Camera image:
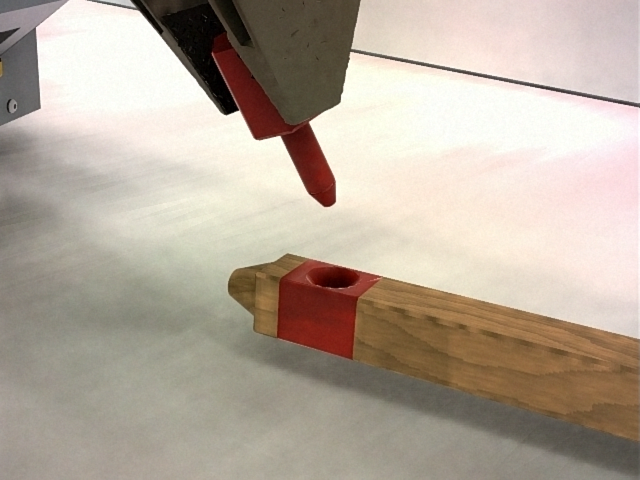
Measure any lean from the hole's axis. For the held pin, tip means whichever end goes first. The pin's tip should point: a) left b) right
a
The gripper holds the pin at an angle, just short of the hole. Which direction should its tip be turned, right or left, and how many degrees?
Left, 26.4 degrees
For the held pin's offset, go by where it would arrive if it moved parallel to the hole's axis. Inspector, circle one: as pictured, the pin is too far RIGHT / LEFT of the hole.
Left
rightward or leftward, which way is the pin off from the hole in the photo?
leftward
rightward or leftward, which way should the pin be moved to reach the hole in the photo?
rightward
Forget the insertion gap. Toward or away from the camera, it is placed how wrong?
Too much toward the camera
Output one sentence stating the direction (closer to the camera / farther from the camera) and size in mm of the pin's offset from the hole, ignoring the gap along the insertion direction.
The pin is 2.0 mm closer to the camera.
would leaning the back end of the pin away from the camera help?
yes
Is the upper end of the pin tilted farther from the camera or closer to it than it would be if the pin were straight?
closer
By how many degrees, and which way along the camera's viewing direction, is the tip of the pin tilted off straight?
7.6° away from the camera
